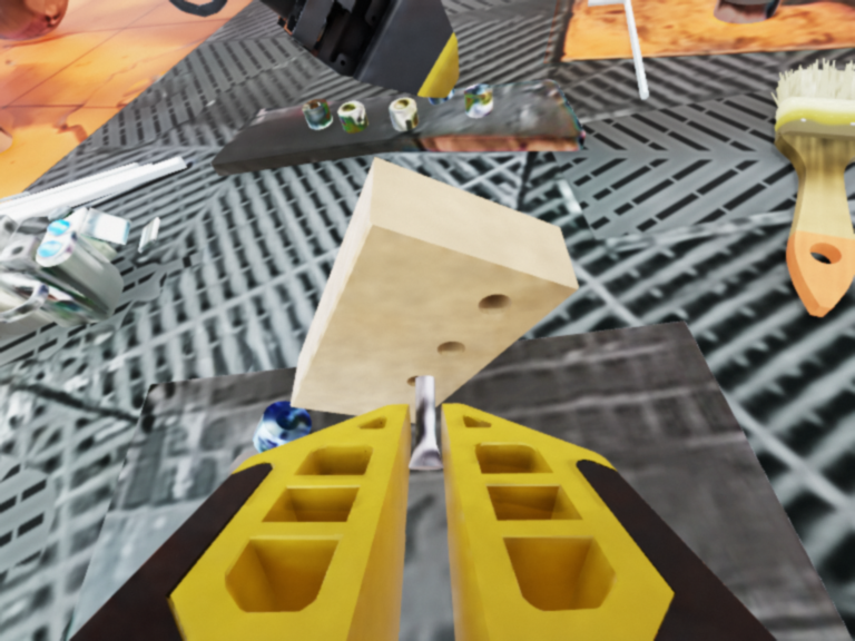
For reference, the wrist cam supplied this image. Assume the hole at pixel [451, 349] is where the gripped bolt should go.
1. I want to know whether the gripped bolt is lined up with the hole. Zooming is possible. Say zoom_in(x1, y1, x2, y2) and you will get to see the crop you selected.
zoom_in(310, 330, 480, 500)
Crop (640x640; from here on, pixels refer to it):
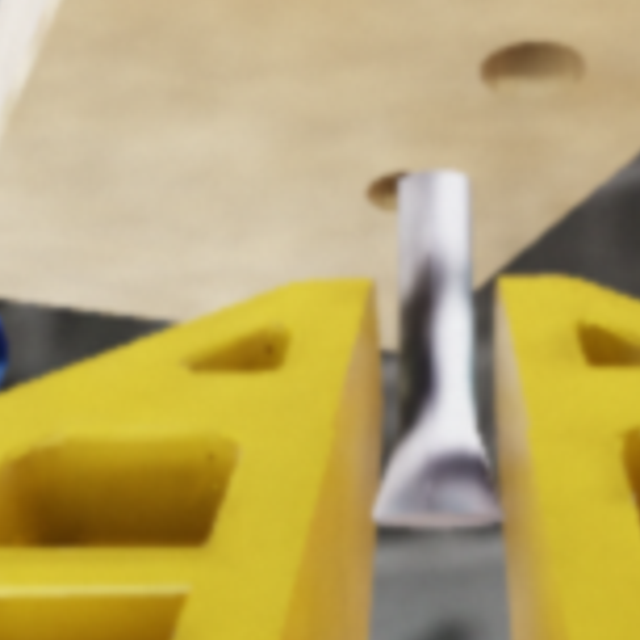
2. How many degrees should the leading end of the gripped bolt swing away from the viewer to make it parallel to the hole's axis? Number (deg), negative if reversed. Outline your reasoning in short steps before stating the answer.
If it were straight, the gripped bolt would be seen about 64° from end-on
It's seen about 72° from end-on
Its back end leans 72 - 64 = 8° away from the viewer, so its leading end points toward the viewer
=> +8
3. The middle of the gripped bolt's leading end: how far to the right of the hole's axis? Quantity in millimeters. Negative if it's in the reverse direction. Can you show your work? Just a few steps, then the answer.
Leading end at (434, 182), hole at (532, 70)
Gap along the axis ≈ 7.6 mm
Pushed straight in, it lands at (431, 86)
Its miss has a component of 101.9 px to the left
Scale that way ≈ 13.88 px/mm
Offset = 101.9 / 13.88 = 7.3 mm
=> -7.3
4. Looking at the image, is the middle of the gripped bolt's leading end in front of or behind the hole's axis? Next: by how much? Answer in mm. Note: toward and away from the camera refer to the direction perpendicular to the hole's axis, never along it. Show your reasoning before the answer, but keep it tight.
Leading end at (434, 182), hole at (532, 70)
Gap along the axis ≈ 7.6 mm
Pushed straight in, it lands at (431, 86)
Its miss has a component of 11.7 px away from the viewer
Scale that way ≈ 6.99 px/mm
Offset = 11.7 / 6.99 = 1.7 mm
=> behind, 1.7 mm
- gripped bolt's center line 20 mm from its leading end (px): (436, 486)
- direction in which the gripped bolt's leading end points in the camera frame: [-0.01, -0.89, 0.45]
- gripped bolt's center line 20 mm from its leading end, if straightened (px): (441, 477)
